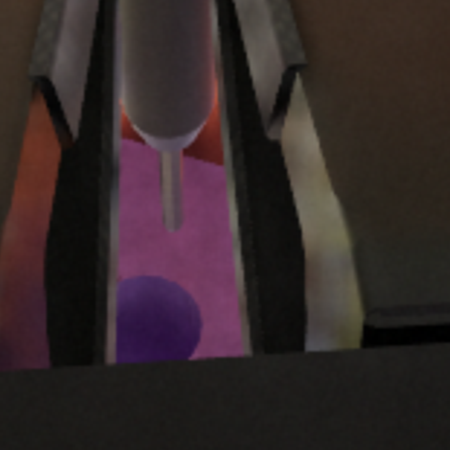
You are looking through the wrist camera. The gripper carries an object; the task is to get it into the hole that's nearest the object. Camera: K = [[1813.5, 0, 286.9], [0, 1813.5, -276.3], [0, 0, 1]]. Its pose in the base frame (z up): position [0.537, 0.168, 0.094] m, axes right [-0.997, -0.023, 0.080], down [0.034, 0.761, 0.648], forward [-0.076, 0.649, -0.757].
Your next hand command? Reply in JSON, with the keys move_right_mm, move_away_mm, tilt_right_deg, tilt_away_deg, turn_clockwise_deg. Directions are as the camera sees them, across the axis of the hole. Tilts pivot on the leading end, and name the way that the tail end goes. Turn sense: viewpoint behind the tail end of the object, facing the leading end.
{"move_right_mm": -3.7, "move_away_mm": -2.7, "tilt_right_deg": 0, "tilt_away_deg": 8, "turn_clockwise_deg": 0}
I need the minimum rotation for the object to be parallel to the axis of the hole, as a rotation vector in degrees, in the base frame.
[8, 0, 0]
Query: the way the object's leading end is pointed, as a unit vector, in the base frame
[-0.01, 0.99, -0.14]
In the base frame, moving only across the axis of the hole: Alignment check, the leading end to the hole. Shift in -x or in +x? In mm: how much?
+x, 3.7 mm
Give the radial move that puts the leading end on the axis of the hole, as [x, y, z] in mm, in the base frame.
[3.7, 0.0, 2.8]
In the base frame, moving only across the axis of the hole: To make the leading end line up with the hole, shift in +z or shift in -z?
+z
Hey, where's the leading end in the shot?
[173, 231]
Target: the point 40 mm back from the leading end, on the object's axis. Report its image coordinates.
[165, 35]
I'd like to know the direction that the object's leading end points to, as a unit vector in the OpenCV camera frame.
[-0.03, 0.66, 0.75]
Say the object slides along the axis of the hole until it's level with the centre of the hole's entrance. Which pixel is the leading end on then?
[175, 302]
